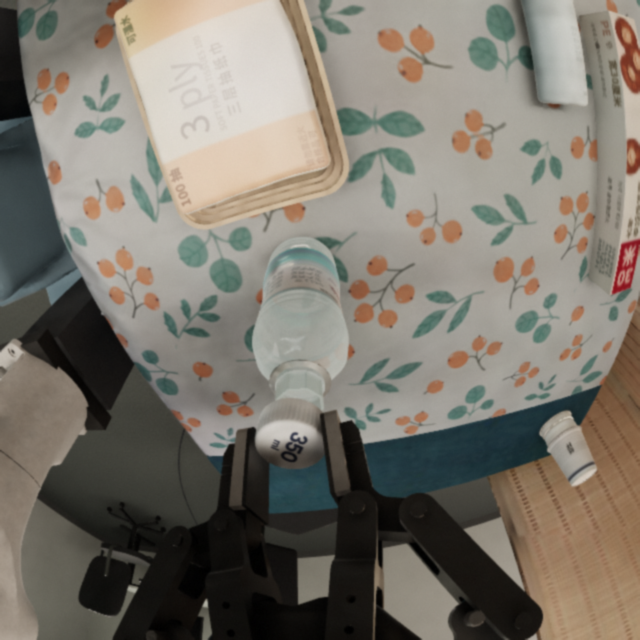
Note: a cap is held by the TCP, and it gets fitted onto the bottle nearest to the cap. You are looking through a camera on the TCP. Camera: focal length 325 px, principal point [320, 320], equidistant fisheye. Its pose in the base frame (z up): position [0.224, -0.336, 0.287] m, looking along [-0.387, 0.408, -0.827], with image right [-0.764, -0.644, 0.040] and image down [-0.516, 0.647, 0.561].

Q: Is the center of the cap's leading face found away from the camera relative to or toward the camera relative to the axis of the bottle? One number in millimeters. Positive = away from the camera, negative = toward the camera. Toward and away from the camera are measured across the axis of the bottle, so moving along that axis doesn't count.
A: -6

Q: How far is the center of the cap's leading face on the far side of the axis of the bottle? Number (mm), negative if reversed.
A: -6

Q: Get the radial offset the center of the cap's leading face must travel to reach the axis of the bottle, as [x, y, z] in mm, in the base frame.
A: [-6.3, 3.4, 0.0]

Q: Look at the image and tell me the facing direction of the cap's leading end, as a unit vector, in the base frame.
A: [-0.15, 0.10, -0.98]

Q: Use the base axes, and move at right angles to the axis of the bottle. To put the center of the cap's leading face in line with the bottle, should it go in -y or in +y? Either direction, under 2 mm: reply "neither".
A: +y

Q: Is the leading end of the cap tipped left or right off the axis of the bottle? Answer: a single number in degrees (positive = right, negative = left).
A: 4

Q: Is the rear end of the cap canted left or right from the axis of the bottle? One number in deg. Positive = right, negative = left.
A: -4

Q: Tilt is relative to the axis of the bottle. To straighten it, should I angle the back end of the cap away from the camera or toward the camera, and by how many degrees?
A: Away from the camera, 10 degrees

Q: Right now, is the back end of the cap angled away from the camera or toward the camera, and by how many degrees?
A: Toward the camera, 10 degrees

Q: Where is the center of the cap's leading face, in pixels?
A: [293, 423]

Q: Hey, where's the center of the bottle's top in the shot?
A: [299, 404]

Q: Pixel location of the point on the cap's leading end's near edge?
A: [293, 397]

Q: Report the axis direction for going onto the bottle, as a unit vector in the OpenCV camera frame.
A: [-0.04, -0.56, 0.83]

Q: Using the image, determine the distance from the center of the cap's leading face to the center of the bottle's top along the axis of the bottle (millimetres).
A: 17 mm

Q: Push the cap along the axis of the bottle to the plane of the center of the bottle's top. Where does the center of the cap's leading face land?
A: [293, 395]
